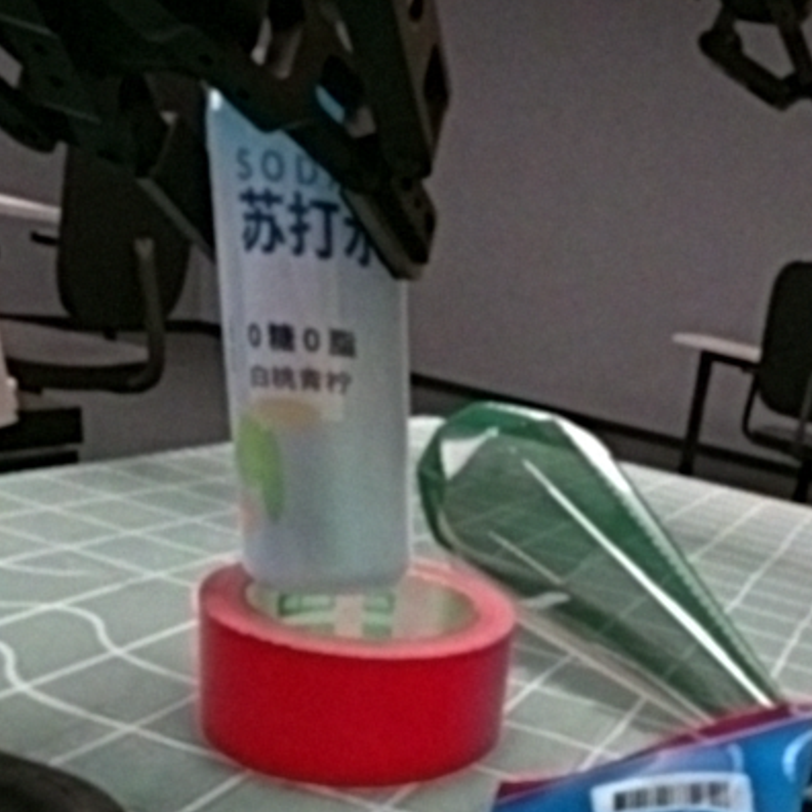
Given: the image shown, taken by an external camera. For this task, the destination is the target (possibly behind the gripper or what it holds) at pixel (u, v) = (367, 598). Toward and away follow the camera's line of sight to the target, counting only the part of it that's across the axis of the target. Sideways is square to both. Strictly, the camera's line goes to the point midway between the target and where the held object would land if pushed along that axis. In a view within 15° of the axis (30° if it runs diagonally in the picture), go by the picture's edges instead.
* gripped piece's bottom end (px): (331, 584)
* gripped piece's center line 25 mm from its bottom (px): (327, 509)
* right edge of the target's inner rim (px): (477, 608)
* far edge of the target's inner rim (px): (367, 565)
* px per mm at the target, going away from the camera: 1.0
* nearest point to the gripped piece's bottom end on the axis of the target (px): (368, 582)
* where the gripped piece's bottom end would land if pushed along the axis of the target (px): (330, 601)
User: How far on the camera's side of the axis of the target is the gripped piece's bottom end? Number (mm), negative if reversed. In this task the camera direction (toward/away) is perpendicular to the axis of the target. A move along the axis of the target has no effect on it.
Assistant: 6.1
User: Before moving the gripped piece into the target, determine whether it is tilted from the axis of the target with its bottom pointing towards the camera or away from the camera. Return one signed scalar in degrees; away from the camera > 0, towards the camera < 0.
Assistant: -9.0
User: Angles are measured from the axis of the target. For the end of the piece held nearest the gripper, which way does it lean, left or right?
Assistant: left
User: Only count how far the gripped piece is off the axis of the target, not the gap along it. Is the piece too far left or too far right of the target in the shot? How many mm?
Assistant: Left, 11.3 mm
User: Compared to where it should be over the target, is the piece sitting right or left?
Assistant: left
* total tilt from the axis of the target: 10.4°
